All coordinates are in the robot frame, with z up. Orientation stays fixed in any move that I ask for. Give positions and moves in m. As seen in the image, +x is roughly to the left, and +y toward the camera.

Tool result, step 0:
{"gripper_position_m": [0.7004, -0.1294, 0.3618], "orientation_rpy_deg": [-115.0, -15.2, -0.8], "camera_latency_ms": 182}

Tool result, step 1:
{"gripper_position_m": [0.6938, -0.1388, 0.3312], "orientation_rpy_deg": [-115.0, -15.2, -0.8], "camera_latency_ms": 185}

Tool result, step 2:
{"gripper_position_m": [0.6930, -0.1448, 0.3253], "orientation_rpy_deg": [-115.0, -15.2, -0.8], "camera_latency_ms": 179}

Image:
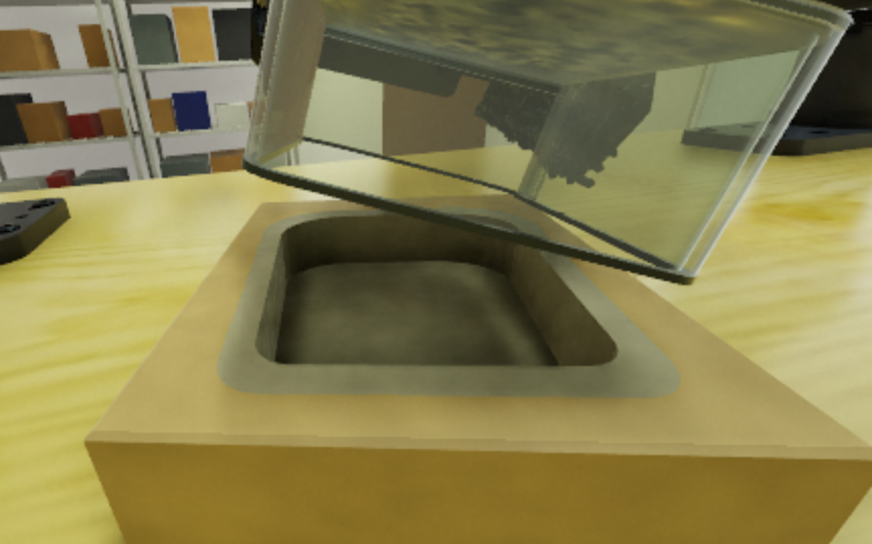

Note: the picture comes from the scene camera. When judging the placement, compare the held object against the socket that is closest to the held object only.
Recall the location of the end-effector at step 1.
[0.6938, -0.1388, 0.3312]
